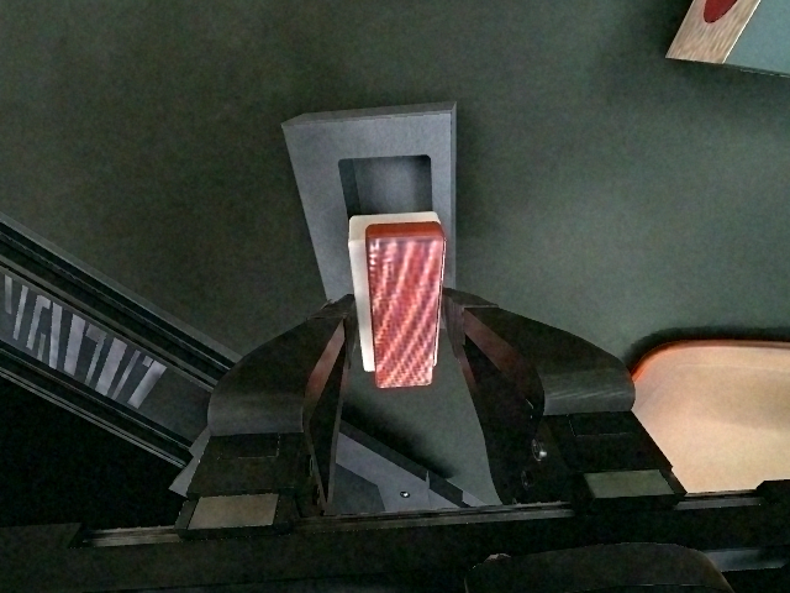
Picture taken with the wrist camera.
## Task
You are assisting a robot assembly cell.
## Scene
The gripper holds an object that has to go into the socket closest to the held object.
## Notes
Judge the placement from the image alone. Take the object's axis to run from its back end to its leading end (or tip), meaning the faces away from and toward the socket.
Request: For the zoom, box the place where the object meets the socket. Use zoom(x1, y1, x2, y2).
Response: zoom(220, 60, 560, 400)
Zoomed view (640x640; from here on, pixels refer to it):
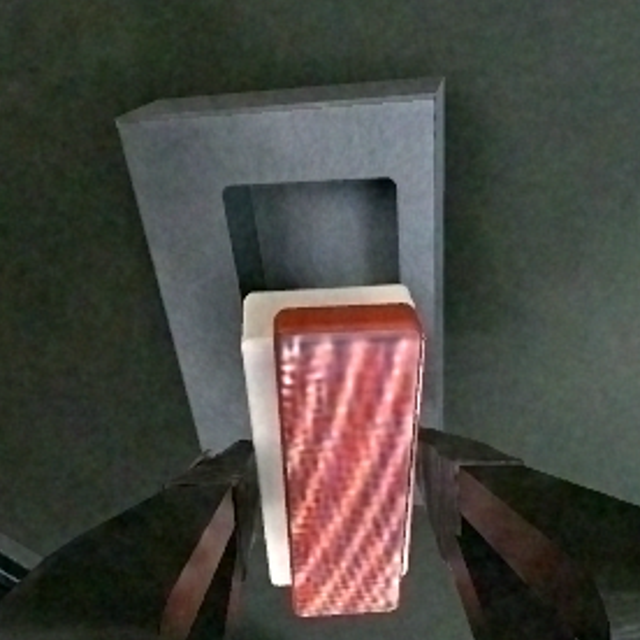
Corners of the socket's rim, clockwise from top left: (220, 185), (396, 176), (407, 468), (271, 462)
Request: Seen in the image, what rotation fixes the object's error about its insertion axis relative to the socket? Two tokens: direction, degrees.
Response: anticlockwise 4.5
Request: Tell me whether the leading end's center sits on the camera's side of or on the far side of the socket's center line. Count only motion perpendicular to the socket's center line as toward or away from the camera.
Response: Far side
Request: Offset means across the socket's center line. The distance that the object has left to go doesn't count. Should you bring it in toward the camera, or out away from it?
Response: In toward the camera
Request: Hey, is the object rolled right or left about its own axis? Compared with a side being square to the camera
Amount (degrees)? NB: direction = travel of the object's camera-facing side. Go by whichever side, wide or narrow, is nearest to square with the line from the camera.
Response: Right, 4.3°
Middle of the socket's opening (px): (323, 342)
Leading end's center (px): (330, 420)
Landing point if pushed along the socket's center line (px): (336, 401)
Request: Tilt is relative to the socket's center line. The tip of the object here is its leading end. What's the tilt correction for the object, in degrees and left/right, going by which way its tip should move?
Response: 15.9° right
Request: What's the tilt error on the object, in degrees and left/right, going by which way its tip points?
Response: 15.9° left
